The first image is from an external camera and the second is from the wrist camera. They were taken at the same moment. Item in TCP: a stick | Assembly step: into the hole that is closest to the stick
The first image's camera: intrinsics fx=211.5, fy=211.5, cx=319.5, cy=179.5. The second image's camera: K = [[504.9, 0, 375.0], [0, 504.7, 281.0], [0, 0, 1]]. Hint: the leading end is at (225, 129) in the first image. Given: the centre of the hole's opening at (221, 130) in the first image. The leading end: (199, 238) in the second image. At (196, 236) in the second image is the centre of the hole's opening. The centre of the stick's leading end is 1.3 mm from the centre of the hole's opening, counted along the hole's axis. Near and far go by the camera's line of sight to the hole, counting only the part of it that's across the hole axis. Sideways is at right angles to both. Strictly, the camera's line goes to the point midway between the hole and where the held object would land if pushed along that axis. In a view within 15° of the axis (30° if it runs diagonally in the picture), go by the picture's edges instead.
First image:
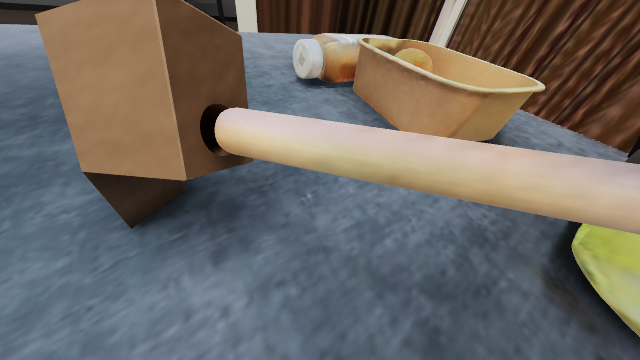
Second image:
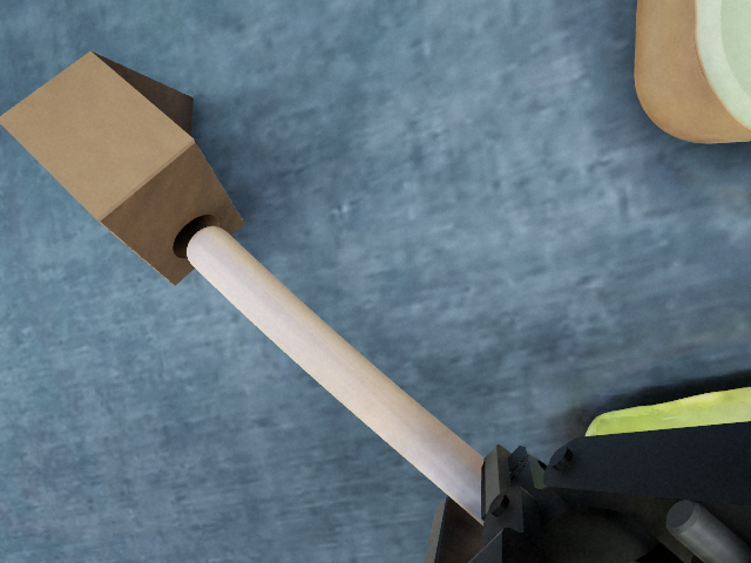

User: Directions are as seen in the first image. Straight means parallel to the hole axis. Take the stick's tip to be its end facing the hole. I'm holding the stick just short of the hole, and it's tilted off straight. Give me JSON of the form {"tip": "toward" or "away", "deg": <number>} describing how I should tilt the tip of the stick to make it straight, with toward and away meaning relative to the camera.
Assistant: {"tip": "away", "deg": 2}
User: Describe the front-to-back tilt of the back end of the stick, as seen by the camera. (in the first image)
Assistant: Leaning away from the camera
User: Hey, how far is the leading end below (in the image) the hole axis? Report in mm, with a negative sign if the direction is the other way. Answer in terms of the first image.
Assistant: -0.3
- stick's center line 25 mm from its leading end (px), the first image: (293, 141)
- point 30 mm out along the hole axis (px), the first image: (304, 130)
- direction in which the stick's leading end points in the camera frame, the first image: [-0.95, -0.20, 0.23]
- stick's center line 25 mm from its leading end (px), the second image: (255, 289)
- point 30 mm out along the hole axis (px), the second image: (259, 295)
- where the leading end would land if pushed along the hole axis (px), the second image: (196, 236)
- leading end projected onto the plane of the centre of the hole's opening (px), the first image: (221, 129)
